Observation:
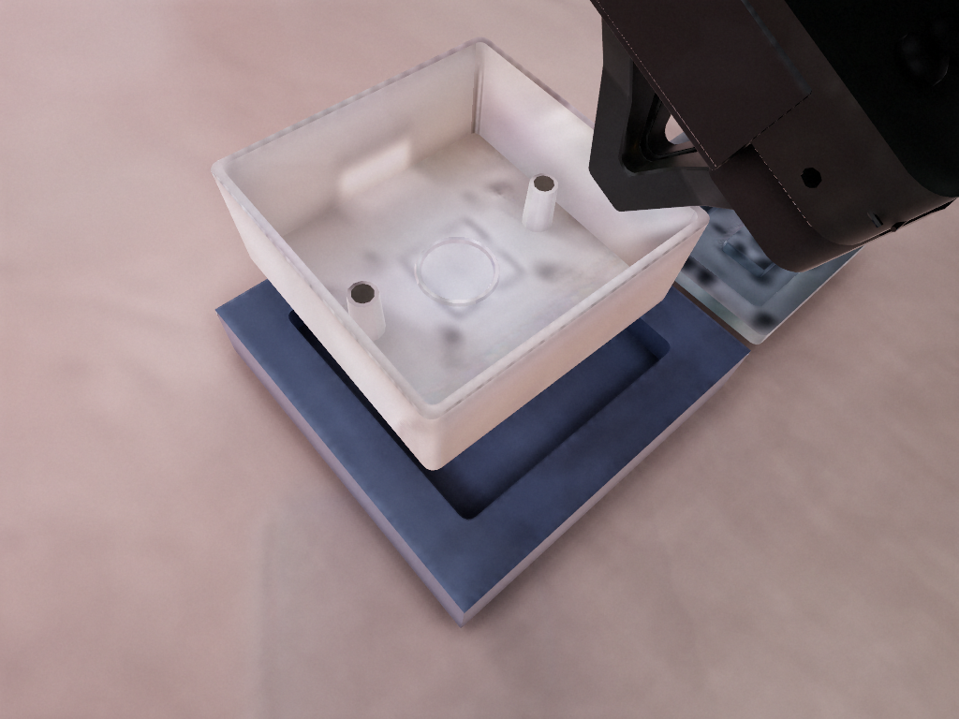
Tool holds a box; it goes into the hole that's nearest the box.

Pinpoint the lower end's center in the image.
(457,275)
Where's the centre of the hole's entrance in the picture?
(480,331)
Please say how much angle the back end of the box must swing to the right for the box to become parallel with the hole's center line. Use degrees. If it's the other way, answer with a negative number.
0
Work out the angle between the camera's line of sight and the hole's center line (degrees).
33°
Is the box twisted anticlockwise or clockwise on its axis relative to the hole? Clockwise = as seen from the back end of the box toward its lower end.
Clockwise
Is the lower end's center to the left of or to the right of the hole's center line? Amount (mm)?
Left, 8 mm
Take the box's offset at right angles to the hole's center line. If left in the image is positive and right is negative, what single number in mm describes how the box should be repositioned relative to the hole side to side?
-8 mm
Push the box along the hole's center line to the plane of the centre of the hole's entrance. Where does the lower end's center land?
(454,329)
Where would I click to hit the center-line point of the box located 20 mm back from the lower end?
(459,227)
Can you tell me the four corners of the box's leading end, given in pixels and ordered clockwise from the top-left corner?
(245,253), (476,128), (668,296), (431,476)
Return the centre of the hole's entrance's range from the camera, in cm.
21.2 cm
